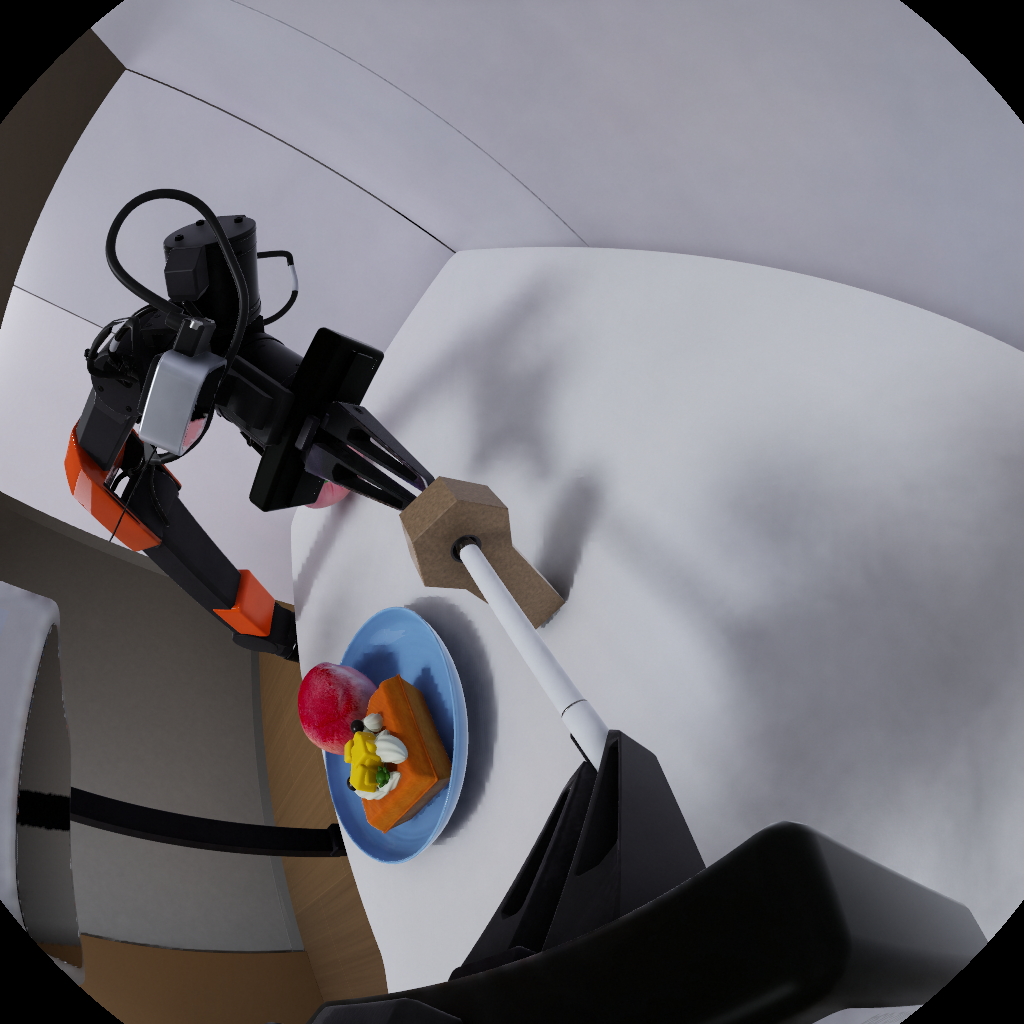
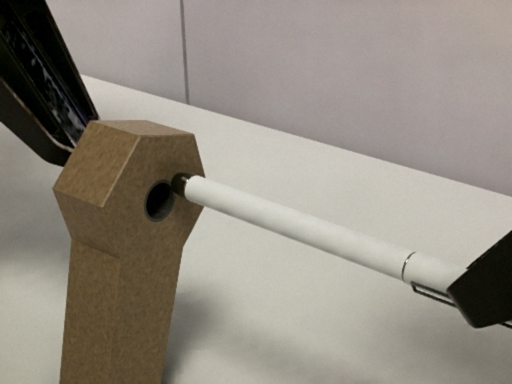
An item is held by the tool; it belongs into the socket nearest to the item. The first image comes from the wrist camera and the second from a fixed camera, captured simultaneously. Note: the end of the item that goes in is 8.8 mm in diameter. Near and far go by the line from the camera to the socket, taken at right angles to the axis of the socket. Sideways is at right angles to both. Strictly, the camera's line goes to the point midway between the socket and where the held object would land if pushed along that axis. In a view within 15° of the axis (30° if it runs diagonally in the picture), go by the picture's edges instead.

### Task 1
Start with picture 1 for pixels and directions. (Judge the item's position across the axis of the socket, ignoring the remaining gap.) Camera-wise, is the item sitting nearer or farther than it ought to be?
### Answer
nearer

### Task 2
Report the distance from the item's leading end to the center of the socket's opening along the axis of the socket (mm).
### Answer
3.4 mm

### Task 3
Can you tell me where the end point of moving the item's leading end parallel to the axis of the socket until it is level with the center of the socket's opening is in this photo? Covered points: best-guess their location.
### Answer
(459, 536)

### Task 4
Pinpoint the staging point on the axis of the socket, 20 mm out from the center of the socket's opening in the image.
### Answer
(483, 575)

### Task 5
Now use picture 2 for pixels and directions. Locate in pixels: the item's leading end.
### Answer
(174, 181)

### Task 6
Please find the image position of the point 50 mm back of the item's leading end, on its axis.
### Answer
(292, 224)

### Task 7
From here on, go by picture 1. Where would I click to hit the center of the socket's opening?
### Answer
(466, 548)

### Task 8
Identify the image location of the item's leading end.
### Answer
(461, 541)

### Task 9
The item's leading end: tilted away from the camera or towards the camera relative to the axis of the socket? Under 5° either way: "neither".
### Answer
neither

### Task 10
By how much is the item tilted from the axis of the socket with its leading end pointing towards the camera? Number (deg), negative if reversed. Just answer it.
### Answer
1

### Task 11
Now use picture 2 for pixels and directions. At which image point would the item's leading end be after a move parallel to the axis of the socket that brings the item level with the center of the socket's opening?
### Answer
(167, 178)

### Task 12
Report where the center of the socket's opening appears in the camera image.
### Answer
(160, 200)

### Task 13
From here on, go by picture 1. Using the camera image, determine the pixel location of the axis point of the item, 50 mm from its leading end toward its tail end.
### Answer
(513, 619)

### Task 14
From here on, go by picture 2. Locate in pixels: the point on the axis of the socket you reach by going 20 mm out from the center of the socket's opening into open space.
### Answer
(204, 216)

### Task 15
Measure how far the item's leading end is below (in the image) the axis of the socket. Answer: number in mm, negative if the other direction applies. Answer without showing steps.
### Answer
-7.8
